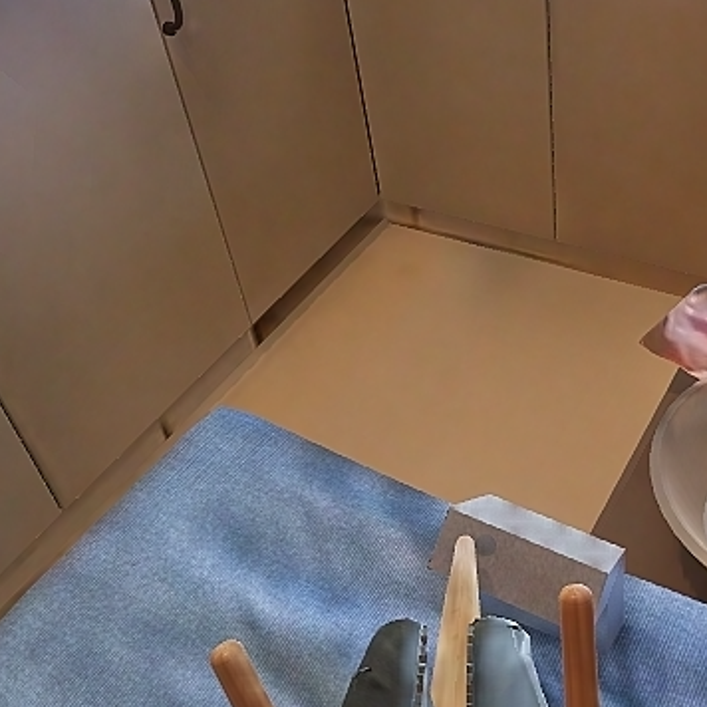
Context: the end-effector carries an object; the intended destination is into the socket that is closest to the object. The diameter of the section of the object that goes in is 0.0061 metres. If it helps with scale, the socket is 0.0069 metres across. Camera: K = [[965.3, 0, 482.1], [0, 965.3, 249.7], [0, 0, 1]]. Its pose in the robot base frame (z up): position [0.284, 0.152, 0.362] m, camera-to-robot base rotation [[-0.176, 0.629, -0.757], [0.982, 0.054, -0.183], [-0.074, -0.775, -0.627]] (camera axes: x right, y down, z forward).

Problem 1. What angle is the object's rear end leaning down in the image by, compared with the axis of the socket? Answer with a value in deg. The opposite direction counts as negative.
0

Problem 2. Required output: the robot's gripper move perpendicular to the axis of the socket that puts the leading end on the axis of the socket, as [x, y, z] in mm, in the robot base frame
[0.7, 4.4, -0.3]

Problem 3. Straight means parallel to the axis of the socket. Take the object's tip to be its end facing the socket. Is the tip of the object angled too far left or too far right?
Too far left

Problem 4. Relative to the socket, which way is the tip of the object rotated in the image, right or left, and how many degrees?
Left, 14 degrees

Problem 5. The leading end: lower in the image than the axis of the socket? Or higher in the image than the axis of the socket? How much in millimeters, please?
Higher, 1 mm

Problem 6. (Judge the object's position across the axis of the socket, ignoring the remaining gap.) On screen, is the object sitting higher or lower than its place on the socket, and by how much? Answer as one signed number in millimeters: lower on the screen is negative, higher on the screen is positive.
+1 mm

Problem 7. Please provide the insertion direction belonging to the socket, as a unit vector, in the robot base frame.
[-0.65, 0.05, -0.75]

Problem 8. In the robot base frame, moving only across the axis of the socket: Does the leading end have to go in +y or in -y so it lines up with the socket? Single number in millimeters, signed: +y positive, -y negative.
+4

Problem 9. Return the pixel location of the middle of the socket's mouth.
(485, 545)

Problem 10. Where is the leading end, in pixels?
(465, 544)

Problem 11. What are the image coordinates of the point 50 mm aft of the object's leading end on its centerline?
(464, 568)

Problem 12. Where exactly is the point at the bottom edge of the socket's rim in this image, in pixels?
(485, 556)

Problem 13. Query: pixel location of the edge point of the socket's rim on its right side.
(496, 545)

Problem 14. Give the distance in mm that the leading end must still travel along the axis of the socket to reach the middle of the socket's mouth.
Unclear from nearly end-on: about 0 to 19 mm. A look from the side would help.

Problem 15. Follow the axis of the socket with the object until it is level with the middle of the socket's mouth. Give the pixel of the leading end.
(472, 541)
